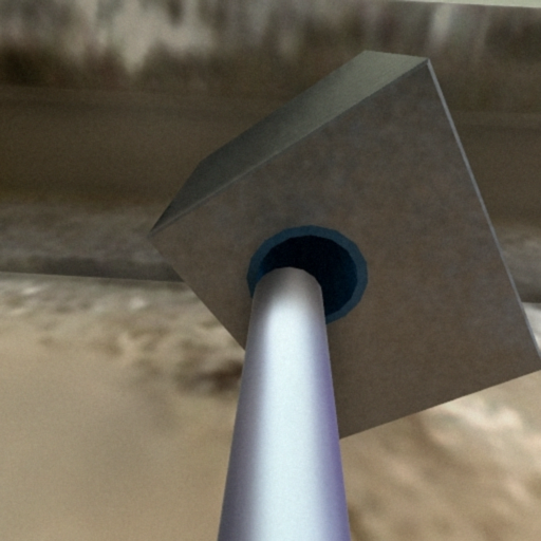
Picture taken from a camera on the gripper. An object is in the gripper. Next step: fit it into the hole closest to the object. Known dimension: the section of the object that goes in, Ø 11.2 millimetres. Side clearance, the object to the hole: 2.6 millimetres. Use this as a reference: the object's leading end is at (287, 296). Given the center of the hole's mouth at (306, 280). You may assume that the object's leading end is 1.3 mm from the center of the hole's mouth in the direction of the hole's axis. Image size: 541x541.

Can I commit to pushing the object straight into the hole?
No. Move the object 3 mm to the right and 2 mm nearer to the camera. Then slide it straight in.
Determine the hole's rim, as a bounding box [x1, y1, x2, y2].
[256, 234, 357, 320]
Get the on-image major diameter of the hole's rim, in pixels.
101
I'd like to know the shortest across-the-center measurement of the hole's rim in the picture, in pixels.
84
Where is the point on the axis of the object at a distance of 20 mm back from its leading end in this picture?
(286, 391)
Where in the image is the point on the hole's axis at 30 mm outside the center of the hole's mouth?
(319, 444)
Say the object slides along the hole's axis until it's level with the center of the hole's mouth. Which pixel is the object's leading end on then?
(287, 292)
